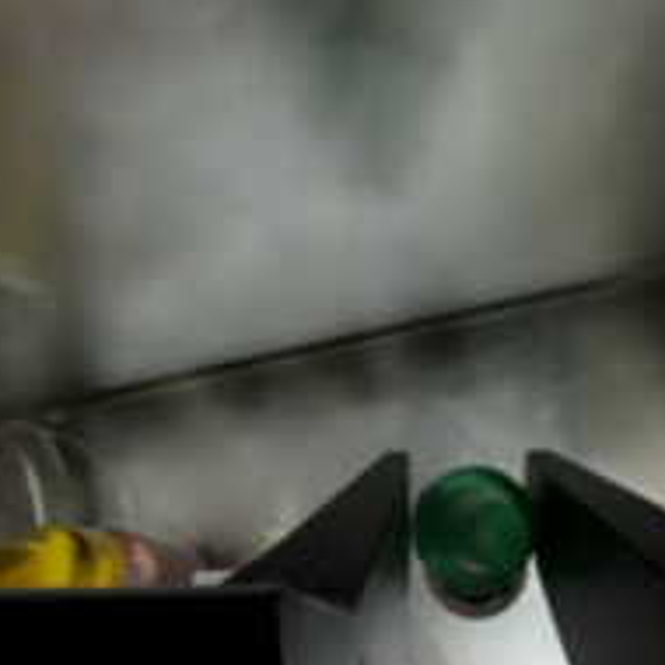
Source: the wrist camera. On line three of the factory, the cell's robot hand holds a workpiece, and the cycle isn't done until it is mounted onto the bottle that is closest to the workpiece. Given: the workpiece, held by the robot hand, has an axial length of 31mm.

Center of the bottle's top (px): [475, 559]
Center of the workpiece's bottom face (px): [466, 524]
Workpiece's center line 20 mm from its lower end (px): [478, 528]
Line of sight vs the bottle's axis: 3 deg
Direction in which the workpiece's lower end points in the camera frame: [-0.01, 0.22, 0.97]
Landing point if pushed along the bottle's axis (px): [467, 527]
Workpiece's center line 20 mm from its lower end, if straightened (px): [460, 512]

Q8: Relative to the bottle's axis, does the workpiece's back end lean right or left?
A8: Right

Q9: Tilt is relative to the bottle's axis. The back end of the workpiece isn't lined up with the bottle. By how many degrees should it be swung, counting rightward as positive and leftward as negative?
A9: -7°

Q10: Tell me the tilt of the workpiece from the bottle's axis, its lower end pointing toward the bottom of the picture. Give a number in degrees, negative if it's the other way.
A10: -7

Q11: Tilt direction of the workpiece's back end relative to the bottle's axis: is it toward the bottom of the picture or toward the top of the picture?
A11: Down

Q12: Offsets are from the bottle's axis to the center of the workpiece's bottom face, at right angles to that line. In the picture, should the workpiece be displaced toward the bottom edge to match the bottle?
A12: Yes

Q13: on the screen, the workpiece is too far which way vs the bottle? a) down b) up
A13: b
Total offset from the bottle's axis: 6.0 mm
